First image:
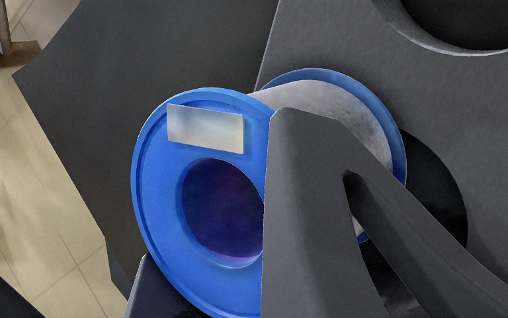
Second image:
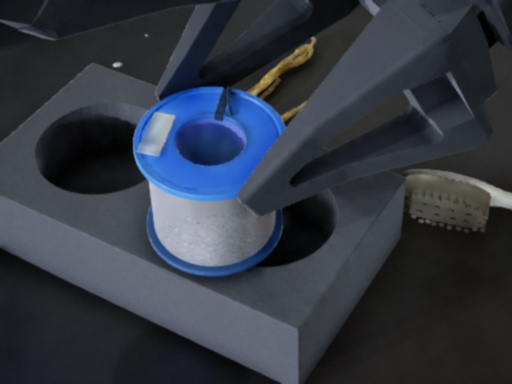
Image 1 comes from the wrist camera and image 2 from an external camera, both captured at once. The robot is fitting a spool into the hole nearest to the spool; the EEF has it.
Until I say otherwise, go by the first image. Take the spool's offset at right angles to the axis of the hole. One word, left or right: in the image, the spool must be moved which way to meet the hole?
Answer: right
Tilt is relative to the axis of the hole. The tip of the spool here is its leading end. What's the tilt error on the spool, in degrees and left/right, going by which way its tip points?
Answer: 3° right
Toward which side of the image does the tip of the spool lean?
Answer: Right
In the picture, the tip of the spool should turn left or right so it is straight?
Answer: left
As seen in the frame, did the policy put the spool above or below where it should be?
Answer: Above
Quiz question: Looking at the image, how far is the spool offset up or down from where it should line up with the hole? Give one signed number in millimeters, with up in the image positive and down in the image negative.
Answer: +14.9 mm
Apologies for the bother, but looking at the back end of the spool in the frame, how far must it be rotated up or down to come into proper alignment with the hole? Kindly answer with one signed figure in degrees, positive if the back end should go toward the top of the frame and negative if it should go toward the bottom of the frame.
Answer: +2°
